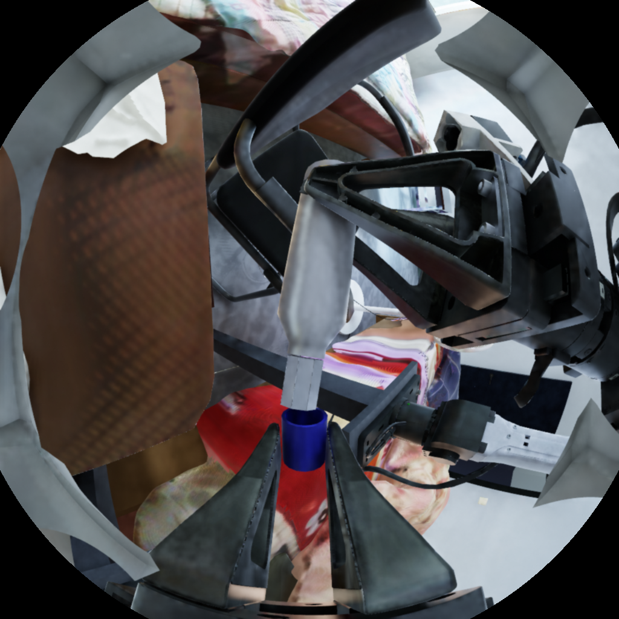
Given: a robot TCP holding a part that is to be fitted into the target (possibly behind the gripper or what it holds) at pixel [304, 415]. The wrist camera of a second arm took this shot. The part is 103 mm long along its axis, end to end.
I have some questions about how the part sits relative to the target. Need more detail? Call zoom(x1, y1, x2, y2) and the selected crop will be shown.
zoom(200, 250, 420, 470)
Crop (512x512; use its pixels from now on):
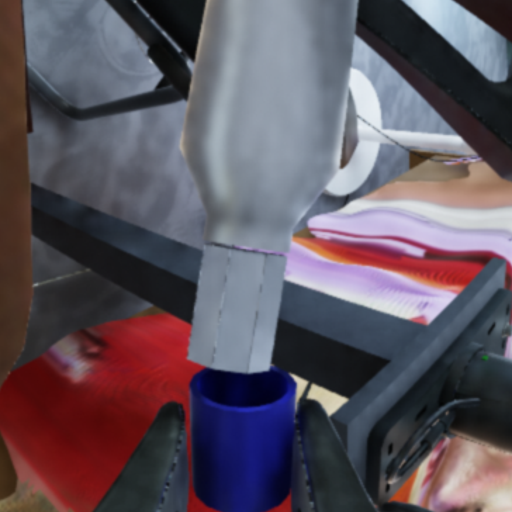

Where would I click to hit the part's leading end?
[227, 361]

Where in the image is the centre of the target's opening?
[243, 384]

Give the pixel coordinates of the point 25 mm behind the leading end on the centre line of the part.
[251, 207]

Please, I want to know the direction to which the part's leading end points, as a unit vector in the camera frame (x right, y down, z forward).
[-0.15, 0.97, -0.17]

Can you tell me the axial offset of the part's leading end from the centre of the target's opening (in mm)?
5.8 mm

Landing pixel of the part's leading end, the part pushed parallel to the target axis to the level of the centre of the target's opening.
[227, 392]

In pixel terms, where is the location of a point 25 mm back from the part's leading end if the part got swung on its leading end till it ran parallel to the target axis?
[228, 208]

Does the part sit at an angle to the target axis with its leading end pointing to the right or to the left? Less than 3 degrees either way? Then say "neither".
Left

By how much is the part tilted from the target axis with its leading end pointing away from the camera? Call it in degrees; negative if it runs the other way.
-13

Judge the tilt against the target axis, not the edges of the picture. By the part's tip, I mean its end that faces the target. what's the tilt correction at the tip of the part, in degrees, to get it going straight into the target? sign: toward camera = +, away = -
-13°

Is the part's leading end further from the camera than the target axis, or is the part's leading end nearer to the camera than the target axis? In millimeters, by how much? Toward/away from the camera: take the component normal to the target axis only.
Nearer, 2.8 mm

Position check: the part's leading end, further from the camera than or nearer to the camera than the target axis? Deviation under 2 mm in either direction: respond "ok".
Nearer

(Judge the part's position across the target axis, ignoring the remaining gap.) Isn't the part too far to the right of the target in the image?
No

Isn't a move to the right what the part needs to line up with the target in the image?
Yes
